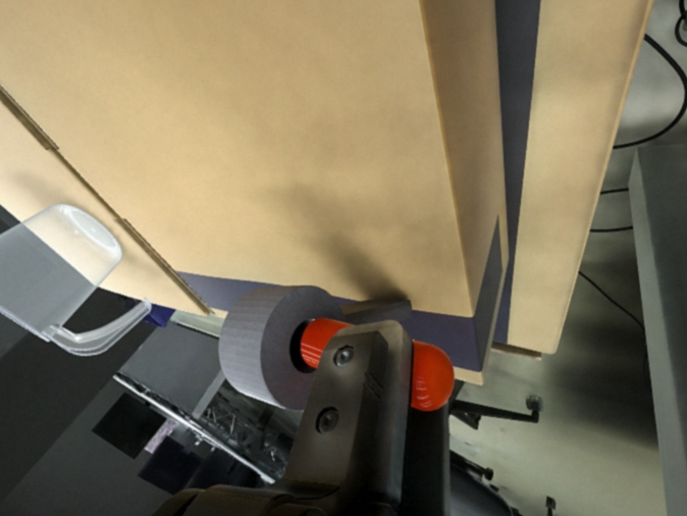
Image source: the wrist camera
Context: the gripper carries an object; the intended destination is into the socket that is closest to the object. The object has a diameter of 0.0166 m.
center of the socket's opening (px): [309, 345]
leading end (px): [319, 341]
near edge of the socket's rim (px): [289, 343]
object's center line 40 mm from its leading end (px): [418, 374]
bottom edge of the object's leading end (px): [313, 366]
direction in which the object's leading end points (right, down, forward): [-0.66, 0.01, 0.75]
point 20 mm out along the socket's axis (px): [354, 352]
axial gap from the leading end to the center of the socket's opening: 2.7 mm
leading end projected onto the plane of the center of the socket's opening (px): [313, 341]
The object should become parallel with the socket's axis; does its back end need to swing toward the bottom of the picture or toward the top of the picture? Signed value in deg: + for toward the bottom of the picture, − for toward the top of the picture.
-7
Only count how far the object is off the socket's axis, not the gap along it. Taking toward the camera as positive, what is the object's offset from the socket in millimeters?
-1.6 mm
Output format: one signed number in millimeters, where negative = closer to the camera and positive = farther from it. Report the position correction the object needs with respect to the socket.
-1.6
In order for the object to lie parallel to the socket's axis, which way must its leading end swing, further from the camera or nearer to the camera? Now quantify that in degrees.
nearer, 3°
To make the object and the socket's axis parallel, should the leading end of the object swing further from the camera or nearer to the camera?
nearer
